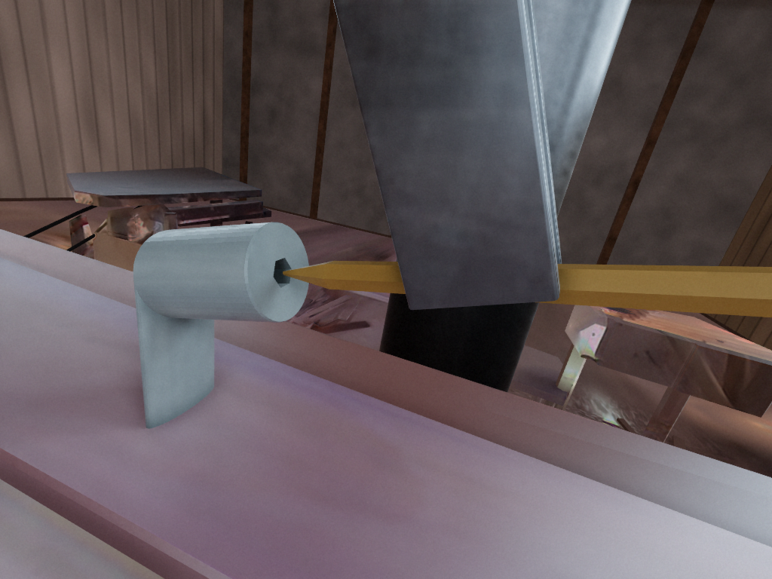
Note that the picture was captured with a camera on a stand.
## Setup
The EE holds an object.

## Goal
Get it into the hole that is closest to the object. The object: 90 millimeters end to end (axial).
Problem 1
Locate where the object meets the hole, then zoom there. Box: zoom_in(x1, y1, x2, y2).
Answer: zoom_in(240, 200, 400, 360)
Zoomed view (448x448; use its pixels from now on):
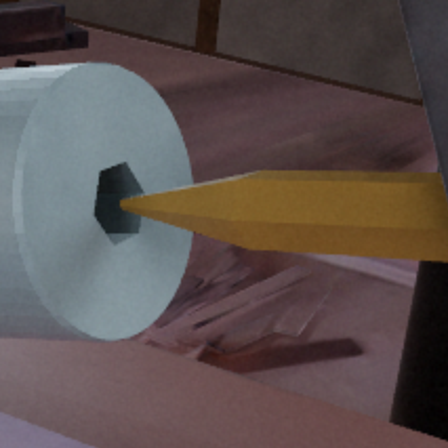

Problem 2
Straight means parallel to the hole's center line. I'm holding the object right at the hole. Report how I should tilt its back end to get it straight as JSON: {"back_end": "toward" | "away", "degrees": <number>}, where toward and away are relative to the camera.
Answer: {"back_end": "away", "degrees": 9}
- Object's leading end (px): (123, 204)
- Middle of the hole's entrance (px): (120, 203)
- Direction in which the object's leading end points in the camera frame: [-0.88, -0.05, 0.47]
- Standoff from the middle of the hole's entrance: 0.4 mm
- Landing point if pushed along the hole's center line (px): (119, 204)
